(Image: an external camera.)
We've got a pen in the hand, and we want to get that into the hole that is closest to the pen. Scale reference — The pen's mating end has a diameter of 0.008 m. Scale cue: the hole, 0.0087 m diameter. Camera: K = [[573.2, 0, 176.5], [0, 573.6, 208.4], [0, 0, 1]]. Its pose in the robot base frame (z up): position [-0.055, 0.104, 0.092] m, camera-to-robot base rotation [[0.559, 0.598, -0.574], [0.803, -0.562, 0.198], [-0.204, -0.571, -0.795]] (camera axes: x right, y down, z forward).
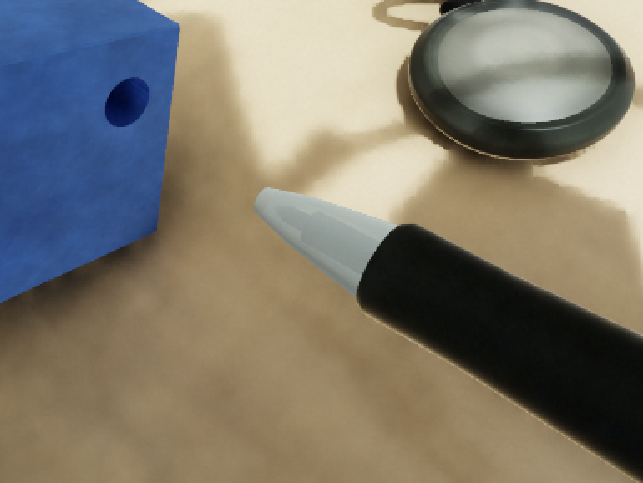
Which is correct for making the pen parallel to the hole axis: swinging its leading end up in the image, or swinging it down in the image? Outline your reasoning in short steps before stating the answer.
Leading end at (262, 200)
30 mm back along its center line: (502, 330)
If it were straight, that would be at (479, 362)
The difference has a component of 39.7 px up in the image
At about 10.29 px/mm, that's 39.7 / 10.29 = 3.9 mm
Its tail end leans asin(3.9 / 30) = 7° that way, so its leading end points down in the image
Final answer: up

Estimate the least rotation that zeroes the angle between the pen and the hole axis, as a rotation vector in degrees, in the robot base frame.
[0, 4, -6]

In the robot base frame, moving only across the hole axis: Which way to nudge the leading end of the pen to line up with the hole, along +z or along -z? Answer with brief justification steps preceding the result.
Move down in the image ≈ 0.5 mm, along [0.08, -0.91, -0.41]
Move farther from the camera ≈ 1.5 mm, along [-0.04, 0.41, -0.91]
z: 0.5 × -0.41 + 1.5 × -0.91 = -1.6 mm
Final answer: -z

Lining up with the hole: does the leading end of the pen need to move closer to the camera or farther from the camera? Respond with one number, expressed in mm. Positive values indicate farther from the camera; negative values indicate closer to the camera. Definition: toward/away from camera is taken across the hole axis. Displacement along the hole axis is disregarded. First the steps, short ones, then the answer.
Leading end at (262, 200), hole at (127, 102)
Gap along the axis ≈ 30.6 mm
Pushed straight in, it lands at (123, 96)
Its miss has a component of 6.9 px closer to the camera
Scale that way ≈ 4.48 px/mm
Offset = 6.9 / 4.48 = 1.5 mm
Final answer: +1.5

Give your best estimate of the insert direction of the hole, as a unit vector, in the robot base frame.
[-1.00, -0.09, 0.00]

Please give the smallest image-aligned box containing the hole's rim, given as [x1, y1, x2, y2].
[104, 77, 149, 127]

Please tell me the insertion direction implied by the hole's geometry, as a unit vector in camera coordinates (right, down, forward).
[-0.63, -0.54, 0.55]

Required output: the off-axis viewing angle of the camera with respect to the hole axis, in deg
46

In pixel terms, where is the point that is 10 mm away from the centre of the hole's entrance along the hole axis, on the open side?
(166, 132)

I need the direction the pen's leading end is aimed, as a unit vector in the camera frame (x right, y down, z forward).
[-0.69, -0.43, 0.58]

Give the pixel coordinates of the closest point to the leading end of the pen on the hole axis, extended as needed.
(264, 206)

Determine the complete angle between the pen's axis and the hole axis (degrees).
7
